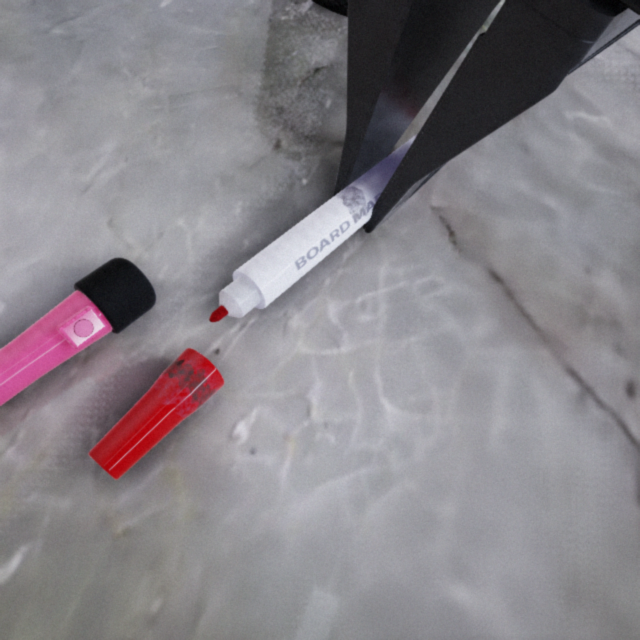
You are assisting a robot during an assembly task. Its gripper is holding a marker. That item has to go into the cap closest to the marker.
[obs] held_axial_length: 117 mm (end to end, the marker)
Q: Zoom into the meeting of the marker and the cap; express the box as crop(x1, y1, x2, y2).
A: crop(120, 220, 300, 400)
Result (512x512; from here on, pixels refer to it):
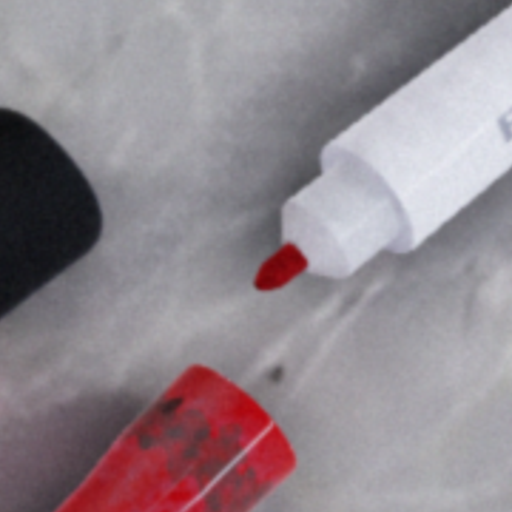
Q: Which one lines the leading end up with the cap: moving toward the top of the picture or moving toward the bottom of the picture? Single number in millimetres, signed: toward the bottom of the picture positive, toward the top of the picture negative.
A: 8.1
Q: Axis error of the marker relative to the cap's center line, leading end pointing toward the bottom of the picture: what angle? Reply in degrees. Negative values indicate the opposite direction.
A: -4
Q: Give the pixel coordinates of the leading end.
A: [255, 288]
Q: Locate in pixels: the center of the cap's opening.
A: [243, 417]
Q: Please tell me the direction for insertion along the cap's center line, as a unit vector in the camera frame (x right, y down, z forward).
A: [-0.59, 0.64, -0.48]
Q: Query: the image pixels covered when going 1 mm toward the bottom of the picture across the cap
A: 10.6
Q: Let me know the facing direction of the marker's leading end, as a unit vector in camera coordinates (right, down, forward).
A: [-0.65, 0.60, -0.46]
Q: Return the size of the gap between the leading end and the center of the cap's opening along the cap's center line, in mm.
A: 10.0 mm
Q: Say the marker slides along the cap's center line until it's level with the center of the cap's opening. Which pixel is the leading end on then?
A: [180, 357]
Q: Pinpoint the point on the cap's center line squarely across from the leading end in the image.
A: [316, 346]
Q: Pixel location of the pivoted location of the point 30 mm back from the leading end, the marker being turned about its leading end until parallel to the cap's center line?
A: [450, 110]
